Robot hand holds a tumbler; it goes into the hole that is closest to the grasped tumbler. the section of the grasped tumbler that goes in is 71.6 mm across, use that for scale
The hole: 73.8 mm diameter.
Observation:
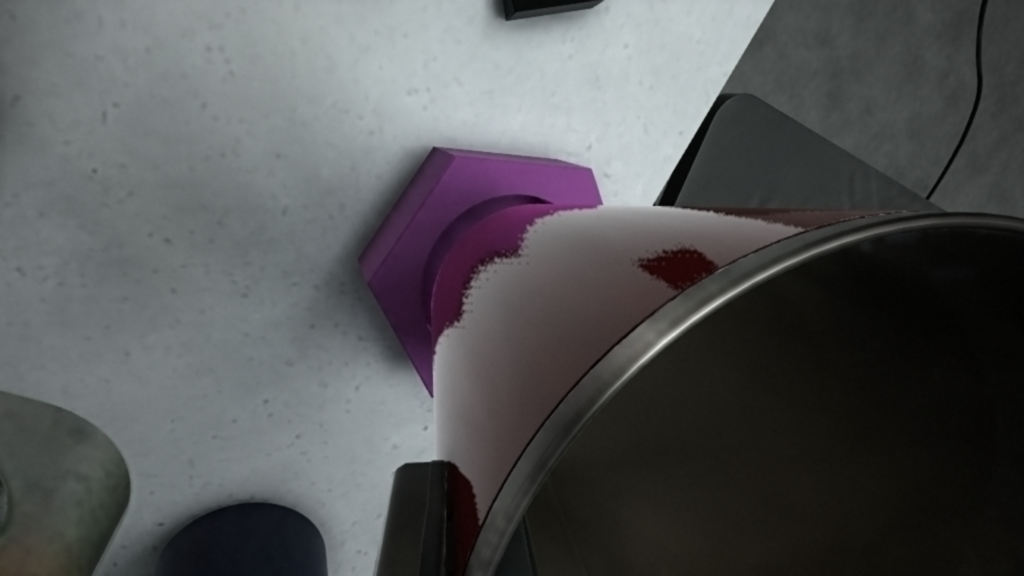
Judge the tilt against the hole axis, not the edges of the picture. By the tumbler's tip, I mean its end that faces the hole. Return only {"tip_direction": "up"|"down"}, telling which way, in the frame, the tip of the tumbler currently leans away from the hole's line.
{"tip_direction": "down"}
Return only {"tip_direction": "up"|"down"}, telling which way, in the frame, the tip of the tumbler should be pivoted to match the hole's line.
{"tip_direction": "up"}
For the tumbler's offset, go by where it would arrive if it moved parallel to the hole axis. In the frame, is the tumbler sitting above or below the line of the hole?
Above
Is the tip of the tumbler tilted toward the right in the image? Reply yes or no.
yes
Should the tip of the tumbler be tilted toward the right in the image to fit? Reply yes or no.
no
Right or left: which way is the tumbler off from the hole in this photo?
It's off to the left.
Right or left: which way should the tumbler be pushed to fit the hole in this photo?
It should be pushed to the right.
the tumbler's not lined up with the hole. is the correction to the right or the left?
to the right
